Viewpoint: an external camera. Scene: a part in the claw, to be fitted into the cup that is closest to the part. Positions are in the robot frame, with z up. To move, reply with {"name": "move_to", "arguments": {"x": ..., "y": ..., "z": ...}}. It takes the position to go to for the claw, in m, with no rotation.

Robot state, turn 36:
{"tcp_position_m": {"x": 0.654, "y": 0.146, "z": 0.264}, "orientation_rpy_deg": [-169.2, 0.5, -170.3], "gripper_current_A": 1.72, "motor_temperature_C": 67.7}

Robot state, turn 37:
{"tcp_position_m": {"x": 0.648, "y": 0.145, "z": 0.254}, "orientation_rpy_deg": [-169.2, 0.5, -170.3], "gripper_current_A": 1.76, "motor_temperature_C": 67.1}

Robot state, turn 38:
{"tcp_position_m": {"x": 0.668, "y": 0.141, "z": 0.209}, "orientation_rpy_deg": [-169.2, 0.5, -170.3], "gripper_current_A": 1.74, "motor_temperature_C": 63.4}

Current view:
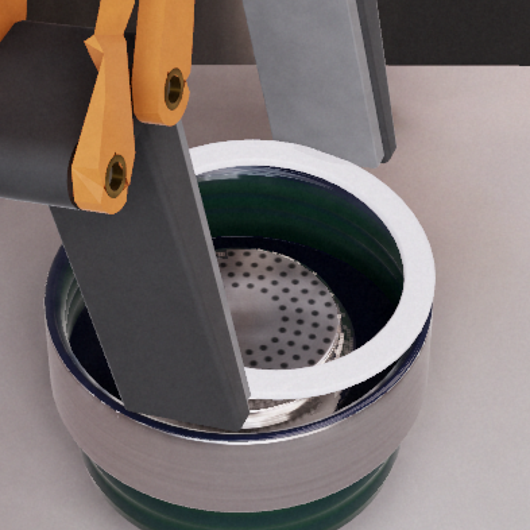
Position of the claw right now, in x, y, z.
{"x": 0.668, "y": 0.141, "z": 0.209}
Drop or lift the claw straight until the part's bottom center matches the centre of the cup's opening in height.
{"name": "move_to", "arguments": {"x": 0.668, "y": 0.141, "z": 0.202}}
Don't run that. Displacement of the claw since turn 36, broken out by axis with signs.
{"x": 0.014, "y": -0.005, "z": -0.055}
